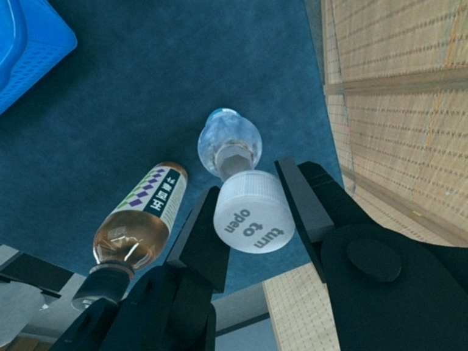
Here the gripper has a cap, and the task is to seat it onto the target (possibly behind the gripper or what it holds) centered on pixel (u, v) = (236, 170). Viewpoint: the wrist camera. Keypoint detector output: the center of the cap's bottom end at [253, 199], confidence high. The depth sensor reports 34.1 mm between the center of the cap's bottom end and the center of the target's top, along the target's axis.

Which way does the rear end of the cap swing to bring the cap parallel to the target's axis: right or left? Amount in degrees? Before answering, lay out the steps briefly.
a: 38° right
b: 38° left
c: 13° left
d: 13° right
Leading end at [253, 199]
10 mm back along its center line: [252, 215]
If it were straight, that would be at [258, 215]
The difference has a component of 5.7 px left
At about 2.53 px/mm, that's 5.7 / 2.53 = 2.3 mm
Its rear end leans asin(2.3 / 10) = 13° that way, so its leading end points right
Answer: d
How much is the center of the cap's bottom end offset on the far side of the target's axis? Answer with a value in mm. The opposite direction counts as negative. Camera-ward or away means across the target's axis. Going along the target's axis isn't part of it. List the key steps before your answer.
Leading end at [253, 199], target at [236, 170]
Gap along the axis ≈ 34.1 mm
Pushed straight on, it lands at [241, 167]
Its miss has a component of 1.1 px toward the camera
Scale that way ≈ 1.32 px/mm
Offset = 1.1 / 1.32 = 0.8 mm
Answer: -0.8
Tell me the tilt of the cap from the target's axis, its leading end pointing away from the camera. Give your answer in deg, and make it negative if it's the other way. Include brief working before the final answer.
Leading end at [253, 199]
10 mm back along its center line: [252, 215]
If it were straight, that would be at [258, 215]
The difference has a component of 1.2 px toward the camera
At about 1.81 px/mm, that's 1.2 / 1.81 = 0.7 mm
Its rear end leans asin(0.7 / 10) = 4° that way, so its leading end points away from the camera
Answer: 4
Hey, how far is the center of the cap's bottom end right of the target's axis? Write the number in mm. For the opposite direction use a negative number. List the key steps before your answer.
Leading end at [253, 199], target at [236, 170]
Gap along the axis ≈ 34.1 mm
Pushed straight on, it lands at [241, 167]
Its miss has a component of 6.3 px right
Scale that way ≈ 1.49 px/mm
Offset = 6.3 / 1.49 = 4.2 mm
Answer: 4.2
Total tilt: 14°
